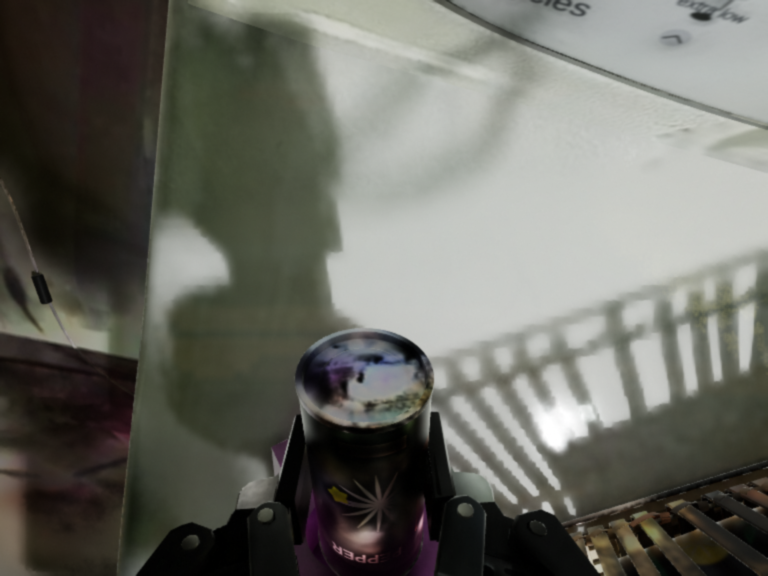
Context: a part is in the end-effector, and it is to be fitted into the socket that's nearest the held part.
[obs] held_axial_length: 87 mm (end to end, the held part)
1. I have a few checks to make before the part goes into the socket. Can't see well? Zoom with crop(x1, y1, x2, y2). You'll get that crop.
crop(160, 146, 590, 576)
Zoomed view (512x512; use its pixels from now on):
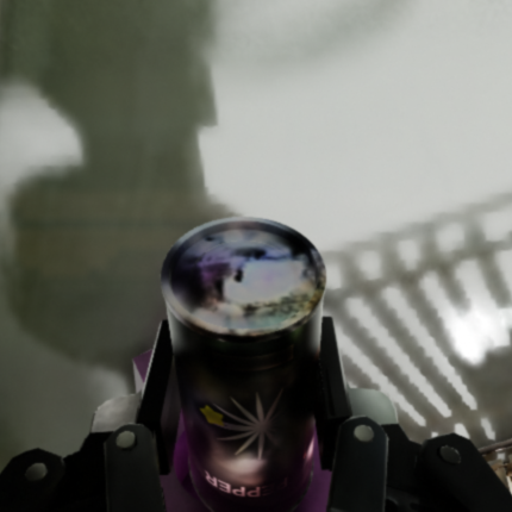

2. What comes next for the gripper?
Tilt the part's tail end 14° away from the camera, pivoting on its leading end. Shift the part 5.8 mm left and 7.2 mm away from the camera. Then slide it straight in.

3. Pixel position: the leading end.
[251, 457]

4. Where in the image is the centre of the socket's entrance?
[234, 453]

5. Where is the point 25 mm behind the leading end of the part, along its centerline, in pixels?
[249, 414]

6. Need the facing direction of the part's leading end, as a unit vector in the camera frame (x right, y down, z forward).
[0.01, 0.83, 0.55]

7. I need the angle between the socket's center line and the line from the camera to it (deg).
43

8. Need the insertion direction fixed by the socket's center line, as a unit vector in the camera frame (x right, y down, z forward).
[0.01, 0.94, 0.34]

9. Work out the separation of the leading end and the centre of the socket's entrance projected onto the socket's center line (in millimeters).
5.3

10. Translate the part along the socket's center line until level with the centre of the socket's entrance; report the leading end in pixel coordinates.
[251, 469]

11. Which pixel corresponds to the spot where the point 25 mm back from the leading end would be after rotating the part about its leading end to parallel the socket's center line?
[249, 399]
